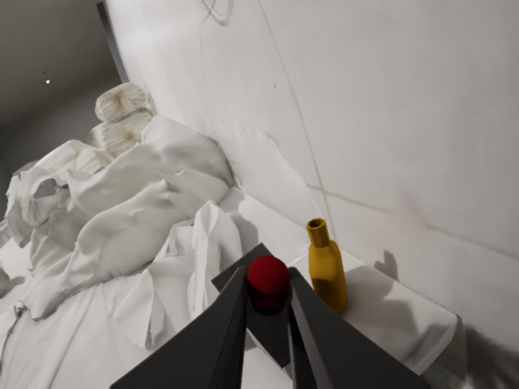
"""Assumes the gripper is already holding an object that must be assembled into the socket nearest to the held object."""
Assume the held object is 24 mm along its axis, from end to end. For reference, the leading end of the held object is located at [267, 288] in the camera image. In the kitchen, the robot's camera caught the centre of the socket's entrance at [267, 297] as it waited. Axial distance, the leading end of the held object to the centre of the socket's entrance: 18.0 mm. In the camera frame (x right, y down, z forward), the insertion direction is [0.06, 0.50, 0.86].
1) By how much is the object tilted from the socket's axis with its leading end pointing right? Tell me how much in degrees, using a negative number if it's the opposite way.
-8

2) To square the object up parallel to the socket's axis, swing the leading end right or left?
right

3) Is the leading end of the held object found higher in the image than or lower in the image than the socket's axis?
higher

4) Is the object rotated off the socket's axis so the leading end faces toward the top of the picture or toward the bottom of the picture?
down

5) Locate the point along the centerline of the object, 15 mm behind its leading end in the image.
[271, 280]

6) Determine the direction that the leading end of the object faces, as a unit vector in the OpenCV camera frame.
[-0.08, 0.55, 0.83]

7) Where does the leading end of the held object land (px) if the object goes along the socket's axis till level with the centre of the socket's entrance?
[268, 295]
